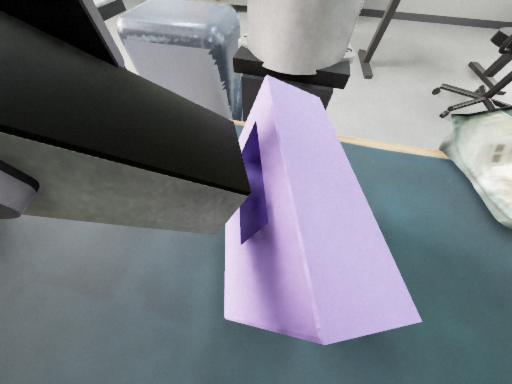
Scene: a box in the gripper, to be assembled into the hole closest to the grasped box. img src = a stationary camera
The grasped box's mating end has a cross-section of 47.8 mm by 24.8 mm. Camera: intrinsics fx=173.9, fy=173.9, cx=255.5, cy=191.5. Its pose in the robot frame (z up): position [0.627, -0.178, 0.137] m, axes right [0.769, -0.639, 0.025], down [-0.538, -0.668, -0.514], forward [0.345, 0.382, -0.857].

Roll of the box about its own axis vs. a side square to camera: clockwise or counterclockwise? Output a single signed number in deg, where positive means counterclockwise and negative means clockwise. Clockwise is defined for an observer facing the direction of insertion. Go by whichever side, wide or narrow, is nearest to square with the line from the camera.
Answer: -36
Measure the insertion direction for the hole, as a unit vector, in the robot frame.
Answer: [0.76, -0.54, -0.36]
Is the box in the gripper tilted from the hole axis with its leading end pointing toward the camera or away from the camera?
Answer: away
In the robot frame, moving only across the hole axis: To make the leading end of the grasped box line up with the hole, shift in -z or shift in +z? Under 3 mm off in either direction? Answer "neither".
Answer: neither
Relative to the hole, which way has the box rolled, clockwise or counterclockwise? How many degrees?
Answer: counterclockwise, 14°
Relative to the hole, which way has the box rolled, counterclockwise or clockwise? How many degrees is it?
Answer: counterclockwise, 14°
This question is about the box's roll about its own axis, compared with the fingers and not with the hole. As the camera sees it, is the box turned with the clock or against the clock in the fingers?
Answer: against
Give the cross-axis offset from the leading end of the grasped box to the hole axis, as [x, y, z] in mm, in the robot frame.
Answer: [-1.5, -1.6, -0.7]
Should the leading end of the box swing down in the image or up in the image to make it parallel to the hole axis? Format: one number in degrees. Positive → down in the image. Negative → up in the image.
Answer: -7
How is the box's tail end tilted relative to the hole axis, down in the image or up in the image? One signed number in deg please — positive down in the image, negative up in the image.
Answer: -7
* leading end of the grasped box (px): (227, 171)
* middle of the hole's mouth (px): (248, 180)
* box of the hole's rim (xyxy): [237, 119, 268, 245]
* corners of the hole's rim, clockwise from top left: (256, 119), (268, 222), (240, 245), (237, 158)
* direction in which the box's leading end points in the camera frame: [0.83, 0.24, 0.50]
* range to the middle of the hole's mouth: 7.8 cm
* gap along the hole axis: 10 mm
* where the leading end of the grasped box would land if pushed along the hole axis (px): (248, 175)
